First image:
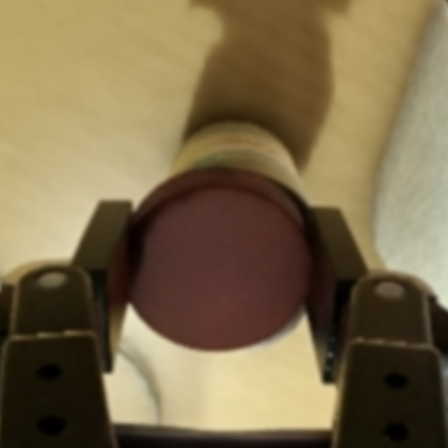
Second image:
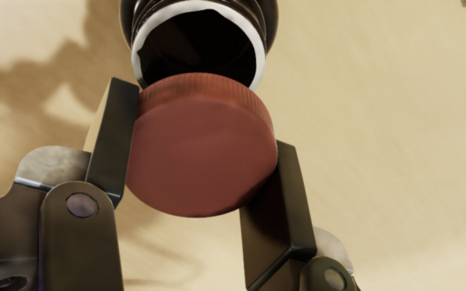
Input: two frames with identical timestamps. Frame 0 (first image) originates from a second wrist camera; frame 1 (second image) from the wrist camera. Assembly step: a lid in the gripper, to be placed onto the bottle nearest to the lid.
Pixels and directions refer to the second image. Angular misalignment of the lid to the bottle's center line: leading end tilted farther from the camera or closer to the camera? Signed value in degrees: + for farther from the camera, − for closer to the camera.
+3
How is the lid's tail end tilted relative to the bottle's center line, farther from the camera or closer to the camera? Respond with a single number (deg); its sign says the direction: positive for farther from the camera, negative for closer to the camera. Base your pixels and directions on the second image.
-3
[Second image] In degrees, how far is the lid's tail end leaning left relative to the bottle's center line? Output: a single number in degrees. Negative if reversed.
-1
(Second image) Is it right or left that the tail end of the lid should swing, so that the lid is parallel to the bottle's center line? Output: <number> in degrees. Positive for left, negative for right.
+1
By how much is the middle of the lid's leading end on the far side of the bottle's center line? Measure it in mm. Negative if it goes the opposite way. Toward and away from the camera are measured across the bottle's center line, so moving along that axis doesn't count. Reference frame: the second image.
+17.2
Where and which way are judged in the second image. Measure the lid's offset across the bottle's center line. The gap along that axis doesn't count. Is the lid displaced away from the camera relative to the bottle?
Yes
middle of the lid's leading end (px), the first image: (216, 251)
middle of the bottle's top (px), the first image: (243, 293)
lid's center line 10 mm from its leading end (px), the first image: (216, 274)
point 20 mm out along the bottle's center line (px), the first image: (247, 336)
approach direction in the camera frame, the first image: [-0.02, -0.35, 0.94]
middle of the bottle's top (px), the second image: (198, 64)
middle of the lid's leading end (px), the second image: (197, 138)
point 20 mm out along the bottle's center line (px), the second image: (197, 111)
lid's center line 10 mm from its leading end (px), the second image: (198, 162)
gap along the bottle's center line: 9.7 mm
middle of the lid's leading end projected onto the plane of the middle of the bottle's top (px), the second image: (198, 116)
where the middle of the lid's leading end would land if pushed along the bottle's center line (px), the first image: (216, 234)
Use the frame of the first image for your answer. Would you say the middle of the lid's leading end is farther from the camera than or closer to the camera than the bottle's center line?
closer
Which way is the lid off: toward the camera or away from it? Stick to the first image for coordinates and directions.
Toward the camera, 16.2 mm.
